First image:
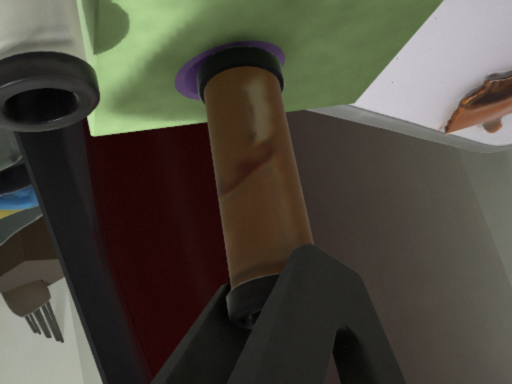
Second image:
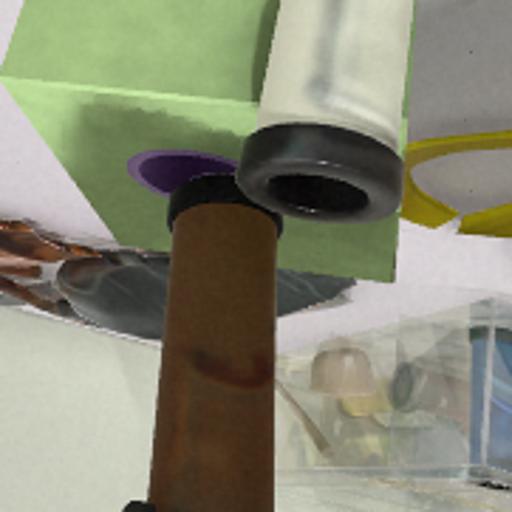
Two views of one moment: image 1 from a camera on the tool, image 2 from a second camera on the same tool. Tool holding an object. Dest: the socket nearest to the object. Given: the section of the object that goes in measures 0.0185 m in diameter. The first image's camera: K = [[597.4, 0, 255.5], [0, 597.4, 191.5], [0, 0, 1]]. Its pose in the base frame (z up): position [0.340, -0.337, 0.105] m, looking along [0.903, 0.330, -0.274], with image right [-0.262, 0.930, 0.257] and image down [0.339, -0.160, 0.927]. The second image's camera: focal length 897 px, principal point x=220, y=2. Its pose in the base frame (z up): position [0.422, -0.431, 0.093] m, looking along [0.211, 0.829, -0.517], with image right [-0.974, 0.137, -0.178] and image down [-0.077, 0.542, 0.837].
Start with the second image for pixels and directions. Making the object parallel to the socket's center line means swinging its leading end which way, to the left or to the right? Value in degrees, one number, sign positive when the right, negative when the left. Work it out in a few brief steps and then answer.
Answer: Leading end at x=226, y=202
30 mm back along its center line: x=215, y=394
If it were straight, that would be at x=189, y=402
The difference has a component of 22.7 px to the right
At about 7.13 px/mm, that's 22.7 / 7.13 = 3.2 mm
Its tail end leans asin(3.2 / 30) = 6° that way, so its leading end points to the left
Answer: 6
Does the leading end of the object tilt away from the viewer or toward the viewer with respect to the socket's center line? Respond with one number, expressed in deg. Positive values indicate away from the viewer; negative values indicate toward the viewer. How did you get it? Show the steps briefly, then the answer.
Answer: If it were straight, the object would be seen about 71° from end-on
It's seen about 59° from end-on
Its tail end leans 71 - 59 = 12° toward the viewer, so its leading end points away from the viewer
Answer: 12
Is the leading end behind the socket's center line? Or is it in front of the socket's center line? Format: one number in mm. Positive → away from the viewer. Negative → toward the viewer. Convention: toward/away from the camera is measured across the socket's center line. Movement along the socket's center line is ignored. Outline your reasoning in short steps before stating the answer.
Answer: The second image: leading end at x=226, y=202, socket at x=202, y=181
The first image: leading end at x=239, y=73, socket at x=230, y=72
Let g be the gap along the axis, d the offset away from the second image's camera, and s the offset to the right in the second image
s ≈ 4.5 mm
In the second image it looks 2.4 mm out along the axis: 0.94 g + 0.34 d - 0.01 s = 2.4
In the first image it looks 1.8 mm across the axis (right is positive): 0.84 d + 0.54 s = 1.8
Solving: g = 2.9 mm, d = -0.8 mm
Answer: -0.8
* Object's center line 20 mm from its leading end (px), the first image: x=250, y=152
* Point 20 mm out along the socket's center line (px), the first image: x=253, y=153
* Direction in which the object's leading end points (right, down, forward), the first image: [-0.12, -0.88, 0.46]
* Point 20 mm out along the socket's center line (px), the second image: x=177, y=305
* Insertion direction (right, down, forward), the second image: [0.18, -0.84, 0.52]
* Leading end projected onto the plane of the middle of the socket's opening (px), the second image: x=229, y=185
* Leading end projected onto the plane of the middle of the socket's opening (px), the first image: x=235, y=62
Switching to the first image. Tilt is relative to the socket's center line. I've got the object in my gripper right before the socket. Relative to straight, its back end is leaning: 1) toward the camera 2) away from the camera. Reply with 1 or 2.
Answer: 1
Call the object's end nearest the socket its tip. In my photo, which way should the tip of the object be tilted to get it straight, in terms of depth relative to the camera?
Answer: Toward the camera
